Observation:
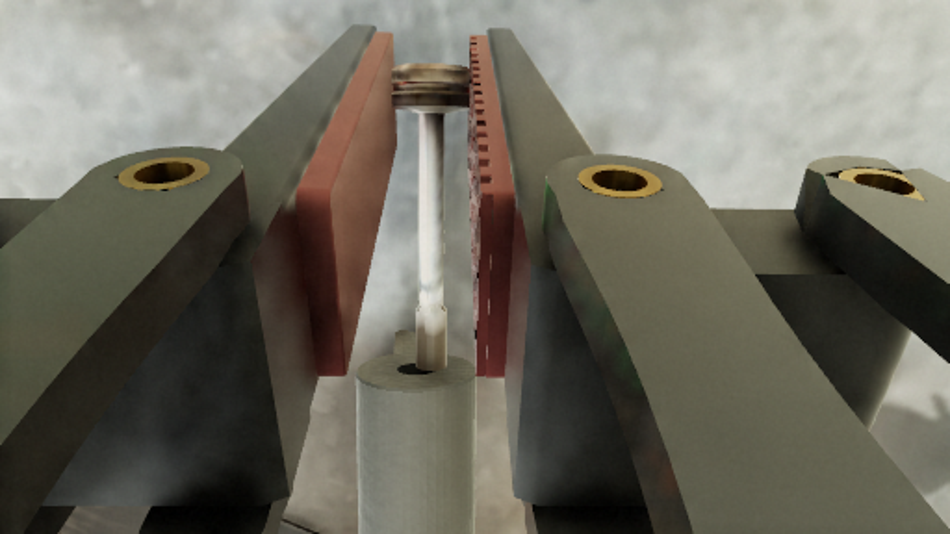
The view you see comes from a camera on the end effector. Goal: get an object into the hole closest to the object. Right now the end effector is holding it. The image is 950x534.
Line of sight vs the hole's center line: 72 degrees
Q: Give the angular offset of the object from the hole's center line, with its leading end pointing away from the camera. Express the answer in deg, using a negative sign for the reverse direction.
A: 1
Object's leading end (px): (431, 365)
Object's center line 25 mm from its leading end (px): (431, 236)
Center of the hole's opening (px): (416, 369)
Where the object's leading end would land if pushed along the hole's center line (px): (431, 372)
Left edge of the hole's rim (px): (396, 369)
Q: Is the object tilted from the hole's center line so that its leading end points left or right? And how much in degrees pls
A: 0 degrees
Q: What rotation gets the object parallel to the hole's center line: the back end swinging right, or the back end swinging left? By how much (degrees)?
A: 0 degrees
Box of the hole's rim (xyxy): [396, 363, 436, 375]
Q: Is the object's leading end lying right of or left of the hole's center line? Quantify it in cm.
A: 0.28 cm right
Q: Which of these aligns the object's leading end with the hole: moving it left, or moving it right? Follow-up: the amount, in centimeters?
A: 0.28 cm left
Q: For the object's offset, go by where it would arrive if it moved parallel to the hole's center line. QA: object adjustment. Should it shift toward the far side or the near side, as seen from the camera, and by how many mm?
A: Far side, 2.1 mm
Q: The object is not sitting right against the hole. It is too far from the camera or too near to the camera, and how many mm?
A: Too near to the camera, by 2.1 mm.
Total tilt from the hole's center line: 1 degree
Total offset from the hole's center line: 0.35 cm
